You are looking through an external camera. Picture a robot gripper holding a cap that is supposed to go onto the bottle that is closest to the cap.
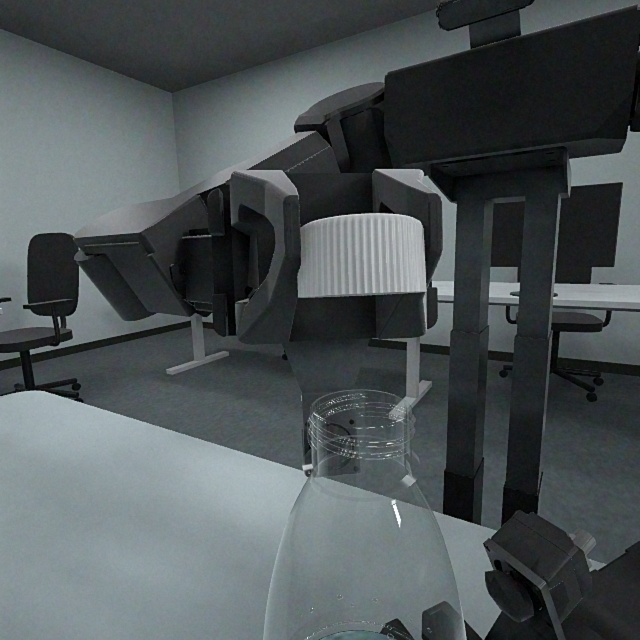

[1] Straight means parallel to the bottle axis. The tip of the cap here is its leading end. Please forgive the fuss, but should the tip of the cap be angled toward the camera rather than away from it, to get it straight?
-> No
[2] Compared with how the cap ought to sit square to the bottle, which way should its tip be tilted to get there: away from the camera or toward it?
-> Away from the camera
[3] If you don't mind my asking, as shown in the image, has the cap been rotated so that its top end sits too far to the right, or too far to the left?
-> Its top end sits 2° too far to the left.
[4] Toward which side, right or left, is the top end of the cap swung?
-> left
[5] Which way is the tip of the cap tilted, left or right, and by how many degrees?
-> Right, 2 degrees
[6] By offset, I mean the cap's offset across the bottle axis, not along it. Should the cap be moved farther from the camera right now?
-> Yes
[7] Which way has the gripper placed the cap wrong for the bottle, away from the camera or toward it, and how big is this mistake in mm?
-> Toward the camera, 2.6 mm.
